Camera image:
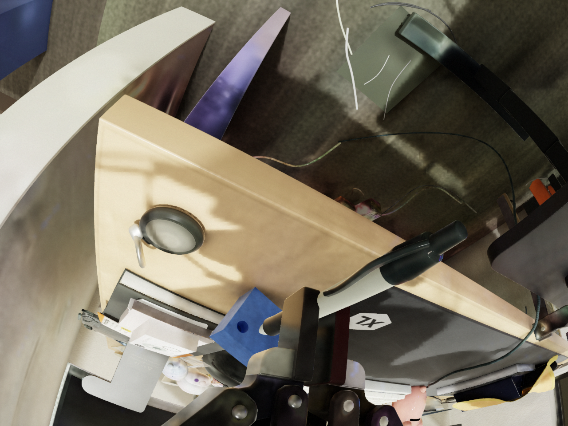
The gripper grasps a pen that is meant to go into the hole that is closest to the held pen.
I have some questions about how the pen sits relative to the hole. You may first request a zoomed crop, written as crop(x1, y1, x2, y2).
crop(220, 270, 320, 370)
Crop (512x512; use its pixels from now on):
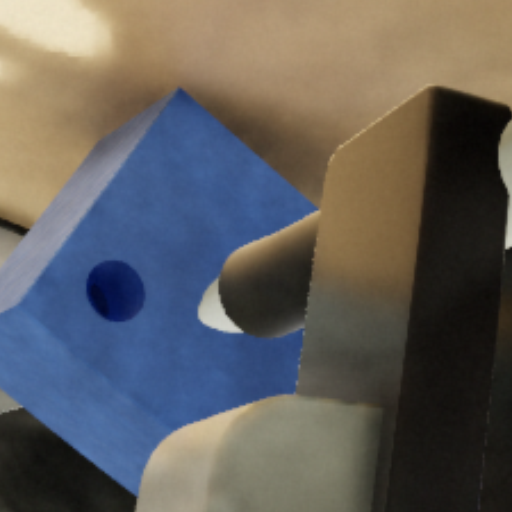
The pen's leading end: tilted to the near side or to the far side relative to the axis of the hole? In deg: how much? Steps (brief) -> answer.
Leading end at [211, 312]
50 mm back along its center line: [391, 236]
If it were straight, that would be at [461, 204]
The difference has a component of 71.6 px to the near side
At about 7.88 px/mm, that's 71.6 / 7.88 = 9.1 mm
Its tail end leans asin(9.1 / 50) = 10° that way, so its leading end points to the far side
Answer: far side, 10 degrees
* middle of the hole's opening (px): [115, 290]
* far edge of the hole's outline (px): [141, 280]
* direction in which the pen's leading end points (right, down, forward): [-0.41, 0.49, 0.77]
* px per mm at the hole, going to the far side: 6.5
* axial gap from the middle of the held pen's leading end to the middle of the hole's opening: 18.4 mm
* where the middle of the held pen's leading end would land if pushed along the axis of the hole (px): [144, 339]
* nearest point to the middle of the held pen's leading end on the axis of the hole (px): [180, 260]
